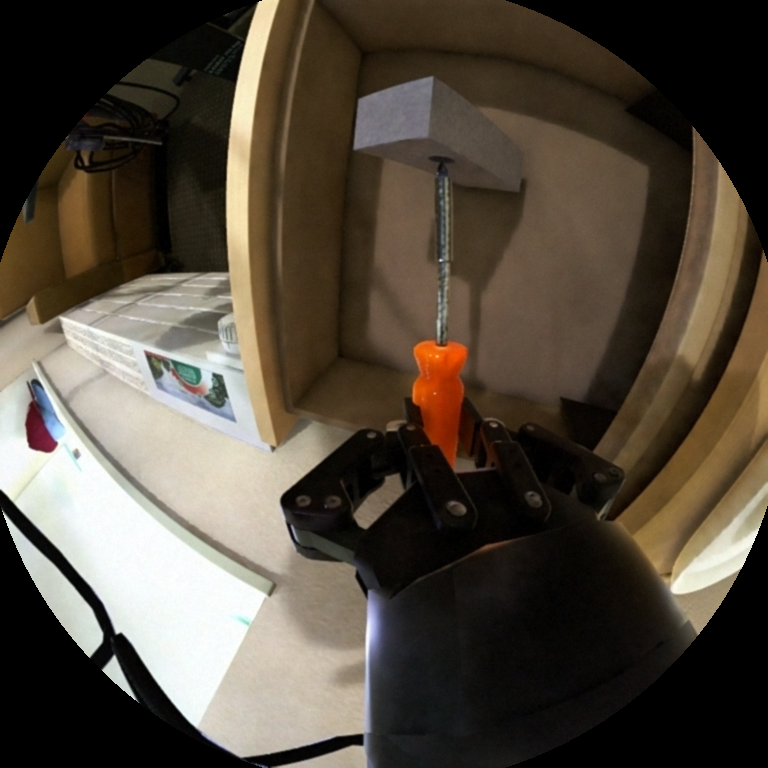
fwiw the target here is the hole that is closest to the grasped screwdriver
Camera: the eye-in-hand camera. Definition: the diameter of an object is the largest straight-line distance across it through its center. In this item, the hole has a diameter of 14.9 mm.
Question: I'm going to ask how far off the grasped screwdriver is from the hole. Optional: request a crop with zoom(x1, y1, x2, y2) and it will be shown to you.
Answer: zoom(390, 120, 490, 220)
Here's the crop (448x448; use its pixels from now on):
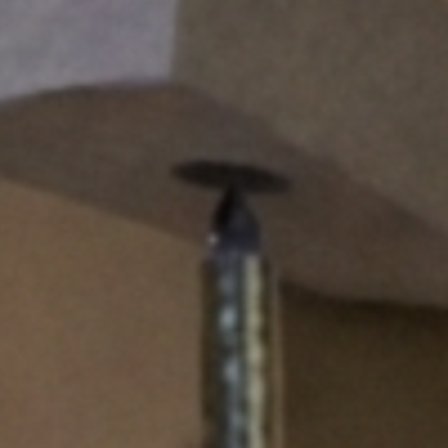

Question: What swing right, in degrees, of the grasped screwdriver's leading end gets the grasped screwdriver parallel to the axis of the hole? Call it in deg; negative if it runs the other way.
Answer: +6.8

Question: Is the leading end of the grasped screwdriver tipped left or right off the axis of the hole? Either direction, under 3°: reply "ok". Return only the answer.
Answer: left

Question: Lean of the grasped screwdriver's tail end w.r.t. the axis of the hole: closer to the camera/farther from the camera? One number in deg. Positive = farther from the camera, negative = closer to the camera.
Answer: -10.4

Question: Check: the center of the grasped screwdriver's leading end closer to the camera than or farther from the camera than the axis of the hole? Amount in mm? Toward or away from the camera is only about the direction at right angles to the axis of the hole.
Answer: Unclear from this view: probably between 2.0 mm closer and 9.0 mm farther. A closer look or another angle would help.
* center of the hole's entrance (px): (232, 178)
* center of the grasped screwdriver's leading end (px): (234, 186)
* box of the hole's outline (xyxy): [169, 161, 296, 194]
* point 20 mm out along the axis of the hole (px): (217, 330)
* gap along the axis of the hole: 0.3 mm
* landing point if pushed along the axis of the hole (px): (234, 184)
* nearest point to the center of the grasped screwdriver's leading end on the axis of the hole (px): (232, 180)
